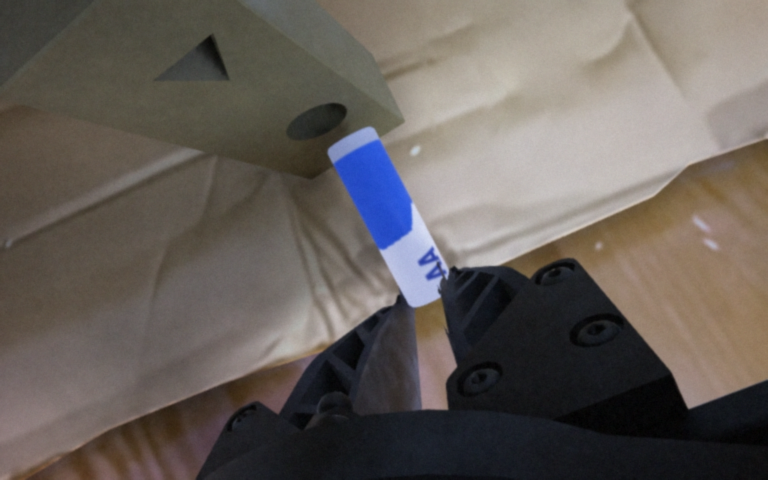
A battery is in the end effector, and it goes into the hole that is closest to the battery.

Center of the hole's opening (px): (317, 122)
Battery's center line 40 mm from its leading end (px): (417, 267)
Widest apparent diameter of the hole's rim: 65 px
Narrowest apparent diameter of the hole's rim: 29 px
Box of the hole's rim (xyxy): [286, 103, 346, 140]
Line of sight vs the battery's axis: 82 degrees
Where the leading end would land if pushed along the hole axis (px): (337, 113)
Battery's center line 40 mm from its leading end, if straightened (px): (411, 271)
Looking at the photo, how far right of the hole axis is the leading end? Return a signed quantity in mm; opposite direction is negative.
6.2
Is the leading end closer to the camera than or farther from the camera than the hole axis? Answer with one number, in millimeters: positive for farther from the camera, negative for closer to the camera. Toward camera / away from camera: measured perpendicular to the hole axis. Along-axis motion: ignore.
-0.1
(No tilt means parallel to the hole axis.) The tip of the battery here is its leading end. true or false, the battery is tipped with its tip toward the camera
true
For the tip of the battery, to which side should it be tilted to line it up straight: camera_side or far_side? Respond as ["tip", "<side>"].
["tip", "far_side"]
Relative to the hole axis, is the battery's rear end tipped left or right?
Right
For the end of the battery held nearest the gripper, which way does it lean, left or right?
right
